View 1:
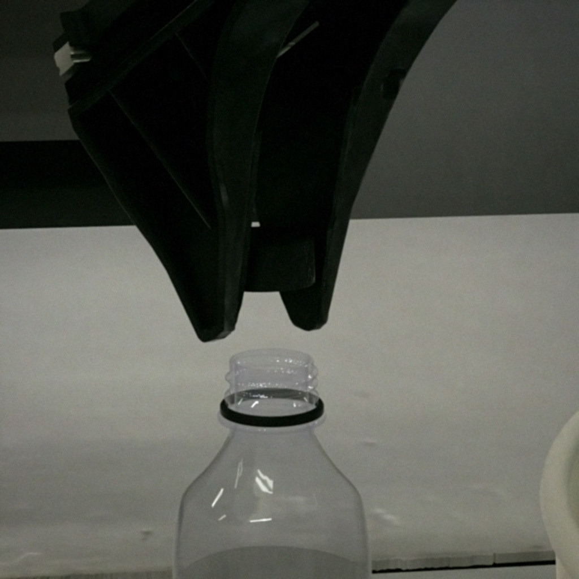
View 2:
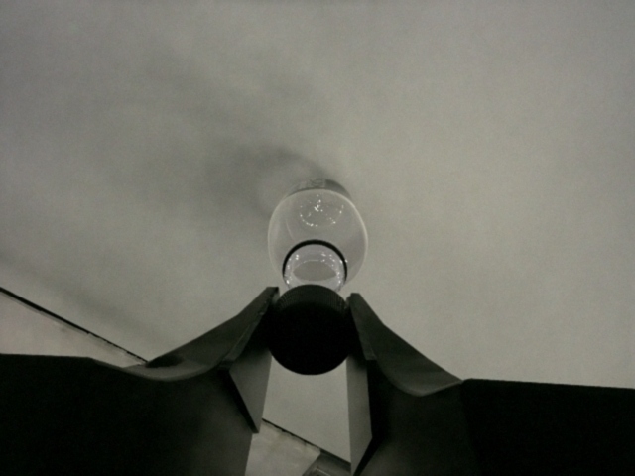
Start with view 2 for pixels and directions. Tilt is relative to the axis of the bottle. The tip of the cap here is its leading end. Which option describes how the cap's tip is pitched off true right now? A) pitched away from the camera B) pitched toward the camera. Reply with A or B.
B
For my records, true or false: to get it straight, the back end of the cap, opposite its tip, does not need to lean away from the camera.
True
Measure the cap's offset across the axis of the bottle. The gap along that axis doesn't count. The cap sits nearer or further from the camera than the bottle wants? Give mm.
Further, 4 mm.
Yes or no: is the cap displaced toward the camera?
No
